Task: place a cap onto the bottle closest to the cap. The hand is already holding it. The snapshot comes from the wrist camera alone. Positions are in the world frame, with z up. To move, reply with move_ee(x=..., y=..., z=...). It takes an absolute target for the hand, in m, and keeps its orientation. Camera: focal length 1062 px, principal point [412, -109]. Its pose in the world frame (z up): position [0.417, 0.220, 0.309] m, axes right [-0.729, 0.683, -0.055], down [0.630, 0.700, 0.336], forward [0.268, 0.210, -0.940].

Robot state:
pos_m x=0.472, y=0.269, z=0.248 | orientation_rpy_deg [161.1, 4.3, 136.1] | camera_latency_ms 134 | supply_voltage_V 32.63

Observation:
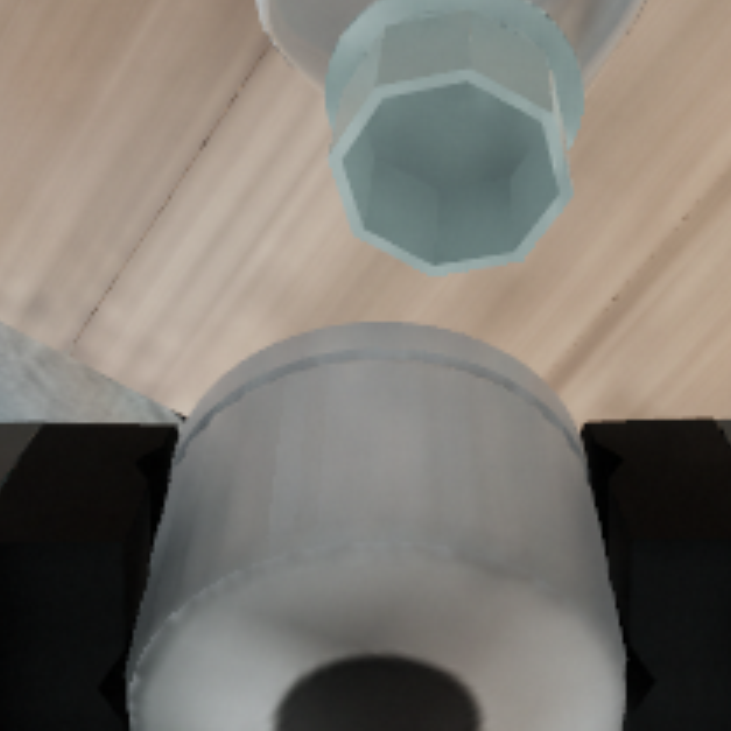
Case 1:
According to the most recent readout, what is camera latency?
134 ms

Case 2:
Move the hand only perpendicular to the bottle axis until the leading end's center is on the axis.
move_ee(x=0.466, y=0.270, z=0.248)
